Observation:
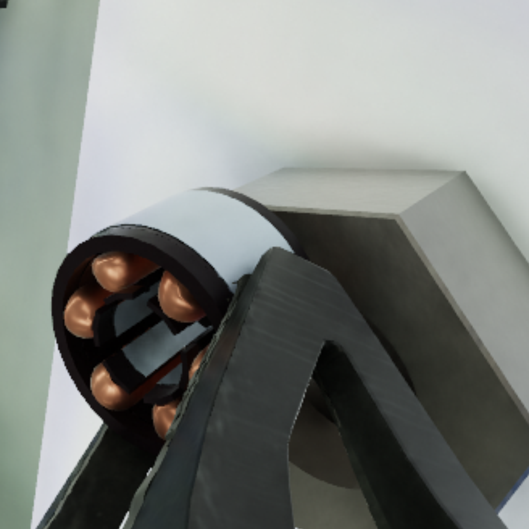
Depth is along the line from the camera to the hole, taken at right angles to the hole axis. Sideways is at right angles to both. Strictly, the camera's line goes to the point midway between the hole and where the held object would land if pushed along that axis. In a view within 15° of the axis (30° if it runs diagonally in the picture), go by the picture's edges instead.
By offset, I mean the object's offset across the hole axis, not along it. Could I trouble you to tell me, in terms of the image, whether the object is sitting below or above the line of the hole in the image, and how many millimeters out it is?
Above, 22.3 mm
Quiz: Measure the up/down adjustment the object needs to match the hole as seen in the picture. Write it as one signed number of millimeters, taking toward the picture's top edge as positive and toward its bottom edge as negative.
-22.3 mm
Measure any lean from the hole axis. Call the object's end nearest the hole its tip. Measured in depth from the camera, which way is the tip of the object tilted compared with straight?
Away from the camera
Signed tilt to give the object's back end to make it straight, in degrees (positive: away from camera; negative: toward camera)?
+5°
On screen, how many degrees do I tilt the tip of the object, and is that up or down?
4°, down
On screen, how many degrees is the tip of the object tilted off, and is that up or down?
4°, up
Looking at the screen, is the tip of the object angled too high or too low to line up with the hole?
Too high
